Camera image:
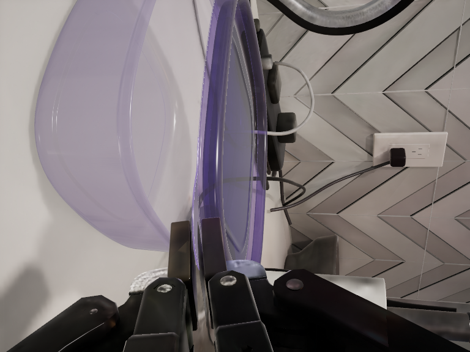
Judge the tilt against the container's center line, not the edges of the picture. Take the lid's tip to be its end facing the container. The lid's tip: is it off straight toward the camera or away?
Toward, by 5°.
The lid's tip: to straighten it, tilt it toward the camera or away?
Away, by 5°.
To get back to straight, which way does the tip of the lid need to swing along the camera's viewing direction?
Away from the camera
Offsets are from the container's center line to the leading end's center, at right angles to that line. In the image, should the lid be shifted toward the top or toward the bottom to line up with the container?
Toward the top
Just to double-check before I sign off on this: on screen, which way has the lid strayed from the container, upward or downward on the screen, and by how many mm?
Downward, 20.6 mm
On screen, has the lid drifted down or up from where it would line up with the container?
Down
